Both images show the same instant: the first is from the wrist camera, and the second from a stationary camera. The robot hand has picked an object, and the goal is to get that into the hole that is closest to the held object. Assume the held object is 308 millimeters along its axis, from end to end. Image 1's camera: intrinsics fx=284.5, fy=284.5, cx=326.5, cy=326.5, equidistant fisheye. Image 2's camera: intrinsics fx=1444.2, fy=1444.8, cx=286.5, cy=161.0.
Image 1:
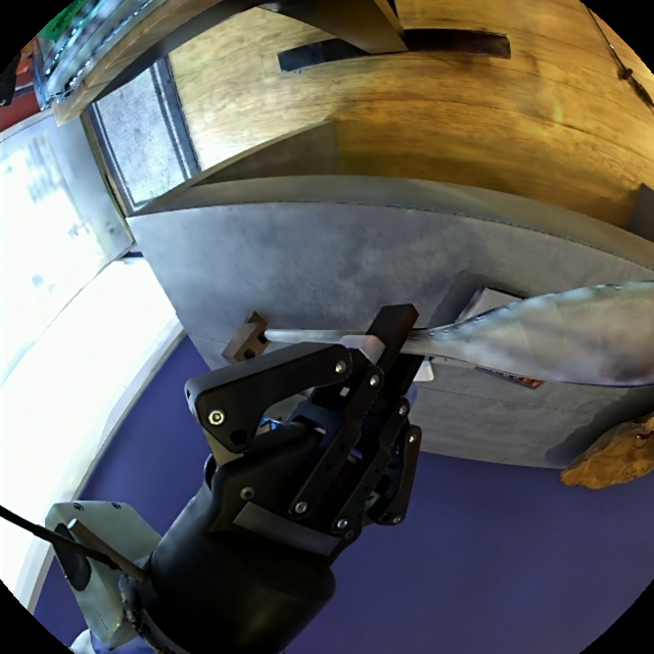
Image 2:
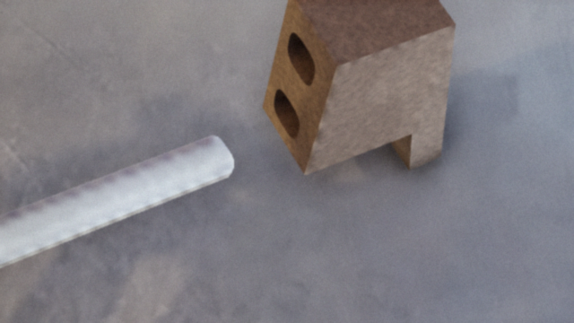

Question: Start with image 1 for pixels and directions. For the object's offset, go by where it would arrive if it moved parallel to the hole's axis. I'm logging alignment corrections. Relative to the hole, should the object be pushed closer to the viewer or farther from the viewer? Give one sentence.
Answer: It should be pushed farther from the viewer.
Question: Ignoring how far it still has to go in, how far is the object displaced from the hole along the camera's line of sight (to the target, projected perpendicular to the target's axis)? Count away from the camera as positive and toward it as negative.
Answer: -5.1 mm
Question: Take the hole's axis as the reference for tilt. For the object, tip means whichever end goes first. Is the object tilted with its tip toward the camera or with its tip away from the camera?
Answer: It's tilted 8° with its tip away from the camera.
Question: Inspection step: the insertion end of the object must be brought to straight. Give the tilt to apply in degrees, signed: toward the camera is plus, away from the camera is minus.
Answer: 8°
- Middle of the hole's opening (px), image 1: x=262, y=337
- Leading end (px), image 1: x=269, y=334
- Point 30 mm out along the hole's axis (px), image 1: x=277, y=337
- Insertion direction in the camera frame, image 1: [-0.68, 0.04, 0.74]
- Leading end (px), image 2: x=223, y=154
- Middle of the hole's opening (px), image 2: x=286, y=114
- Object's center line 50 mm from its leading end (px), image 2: x=50, y=225
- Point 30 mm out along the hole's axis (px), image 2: x=184, y=151
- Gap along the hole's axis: 21.8 mm
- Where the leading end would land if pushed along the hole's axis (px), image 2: x=297, y=127
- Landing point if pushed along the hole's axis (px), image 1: x=258, y=335
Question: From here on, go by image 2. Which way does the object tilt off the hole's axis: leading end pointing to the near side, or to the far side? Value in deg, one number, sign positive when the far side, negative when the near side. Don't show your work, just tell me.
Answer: 7
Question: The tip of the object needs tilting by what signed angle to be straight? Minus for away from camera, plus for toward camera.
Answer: +7°
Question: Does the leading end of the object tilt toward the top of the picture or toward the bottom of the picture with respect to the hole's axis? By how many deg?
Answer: Up, 2°
